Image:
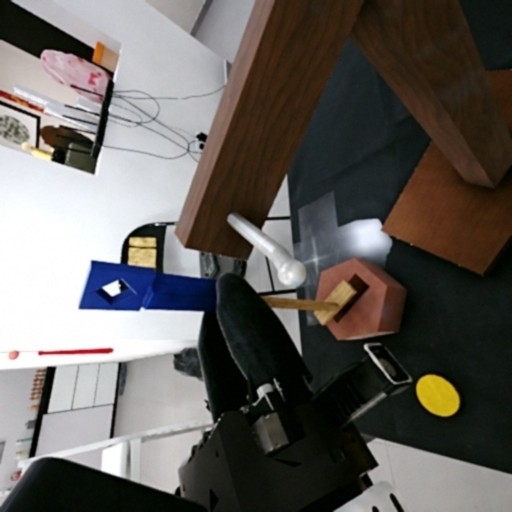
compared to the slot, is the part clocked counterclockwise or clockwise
clockwise
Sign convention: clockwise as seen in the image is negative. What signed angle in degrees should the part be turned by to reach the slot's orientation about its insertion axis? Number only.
3
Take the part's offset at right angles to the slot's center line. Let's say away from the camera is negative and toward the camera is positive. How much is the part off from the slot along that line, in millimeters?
+1.8 mm
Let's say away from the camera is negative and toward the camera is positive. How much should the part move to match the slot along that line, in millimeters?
-1.8 mm
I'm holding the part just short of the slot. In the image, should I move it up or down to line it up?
up
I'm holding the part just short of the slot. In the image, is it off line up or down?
down
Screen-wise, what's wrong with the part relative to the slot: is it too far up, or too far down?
It's too far down on the screen.
